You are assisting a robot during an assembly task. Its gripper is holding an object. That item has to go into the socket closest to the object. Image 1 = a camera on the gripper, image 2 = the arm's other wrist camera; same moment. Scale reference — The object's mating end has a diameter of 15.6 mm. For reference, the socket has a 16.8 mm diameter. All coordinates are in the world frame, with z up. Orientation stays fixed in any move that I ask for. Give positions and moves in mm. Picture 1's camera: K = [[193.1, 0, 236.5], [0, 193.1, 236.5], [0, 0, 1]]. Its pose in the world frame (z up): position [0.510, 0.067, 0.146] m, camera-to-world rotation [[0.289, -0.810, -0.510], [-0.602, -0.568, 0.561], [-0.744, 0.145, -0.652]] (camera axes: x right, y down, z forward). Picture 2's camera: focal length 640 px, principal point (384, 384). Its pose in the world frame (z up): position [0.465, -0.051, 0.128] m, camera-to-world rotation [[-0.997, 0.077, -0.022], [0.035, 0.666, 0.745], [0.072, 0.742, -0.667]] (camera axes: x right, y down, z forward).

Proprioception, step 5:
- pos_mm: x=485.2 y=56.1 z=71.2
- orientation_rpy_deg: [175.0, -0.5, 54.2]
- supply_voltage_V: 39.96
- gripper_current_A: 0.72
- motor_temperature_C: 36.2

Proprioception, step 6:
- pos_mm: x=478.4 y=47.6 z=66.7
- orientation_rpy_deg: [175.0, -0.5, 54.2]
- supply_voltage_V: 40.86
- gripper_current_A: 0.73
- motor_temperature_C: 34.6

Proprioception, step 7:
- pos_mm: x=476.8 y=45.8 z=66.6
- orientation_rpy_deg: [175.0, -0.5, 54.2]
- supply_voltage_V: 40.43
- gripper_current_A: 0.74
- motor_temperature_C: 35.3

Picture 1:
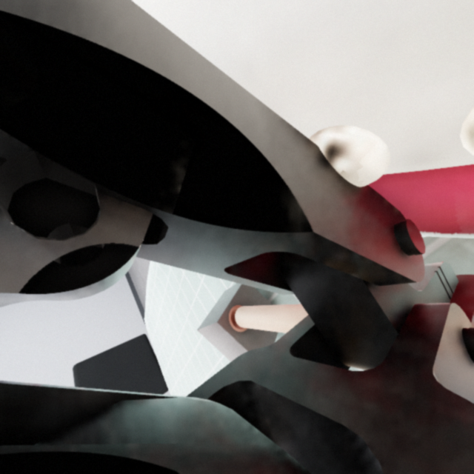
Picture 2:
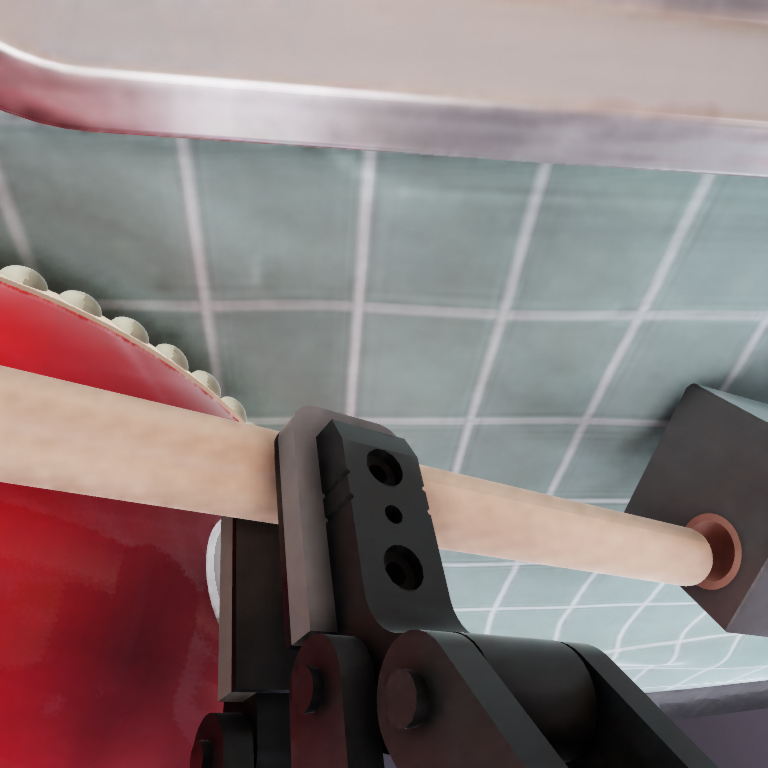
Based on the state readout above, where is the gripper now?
x=476.8 y=45.8 z=66.6
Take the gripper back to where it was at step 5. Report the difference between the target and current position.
x=8.4 y=10.3 z=4.6
